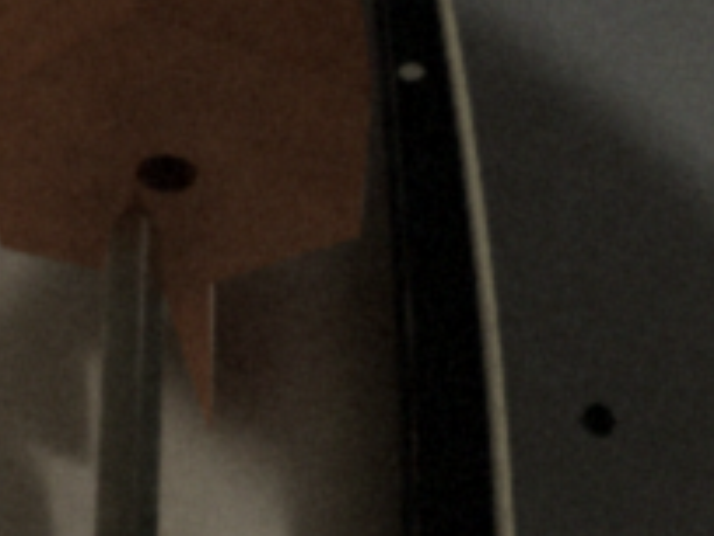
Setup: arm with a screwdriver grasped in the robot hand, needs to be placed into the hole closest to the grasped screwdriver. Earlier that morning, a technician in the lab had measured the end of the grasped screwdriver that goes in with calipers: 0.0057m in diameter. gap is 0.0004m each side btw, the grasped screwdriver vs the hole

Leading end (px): (137, 184)
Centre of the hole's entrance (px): (165, 174)
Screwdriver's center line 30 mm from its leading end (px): (127, 439)
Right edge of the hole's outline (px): (196, 175)
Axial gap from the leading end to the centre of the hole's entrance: 3.2 mm
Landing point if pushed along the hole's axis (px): (139, 161)
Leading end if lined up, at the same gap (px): (165, 197)
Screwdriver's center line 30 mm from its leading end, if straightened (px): (125, 440)
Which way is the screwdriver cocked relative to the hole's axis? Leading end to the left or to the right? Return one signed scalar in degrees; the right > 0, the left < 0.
-0.4
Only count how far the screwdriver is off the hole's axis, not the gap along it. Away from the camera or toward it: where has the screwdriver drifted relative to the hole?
Toward it
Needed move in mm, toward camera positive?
-2.0 mm
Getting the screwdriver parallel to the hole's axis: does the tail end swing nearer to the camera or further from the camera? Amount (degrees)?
Further, 0.3°
